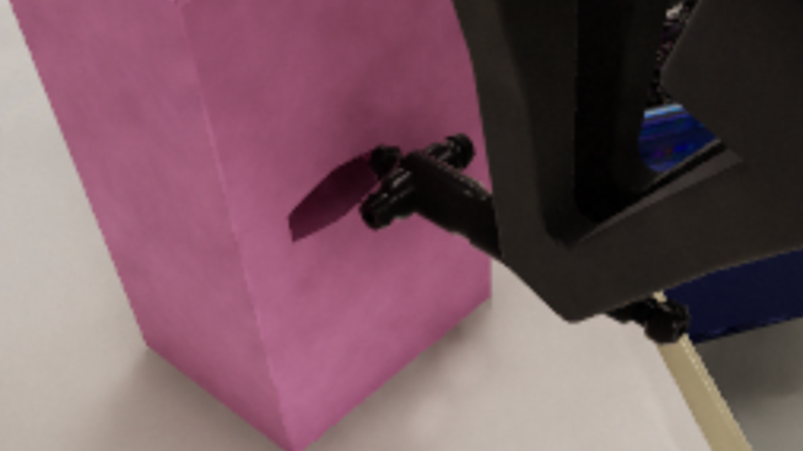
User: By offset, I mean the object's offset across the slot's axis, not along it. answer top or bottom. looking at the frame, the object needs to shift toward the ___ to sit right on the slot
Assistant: bottom
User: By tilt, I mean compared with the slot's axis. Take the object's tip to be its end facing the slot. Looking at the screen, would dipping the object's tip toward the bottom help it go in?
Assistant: Yes
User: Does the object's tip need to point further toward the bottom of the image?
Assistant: Yes
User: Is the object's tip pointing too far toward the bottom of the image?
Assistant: No
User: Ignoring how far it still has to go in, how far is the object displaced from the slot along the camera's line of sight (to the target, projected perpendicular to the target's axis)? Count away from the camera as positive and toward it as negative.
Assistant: +1.7 mm
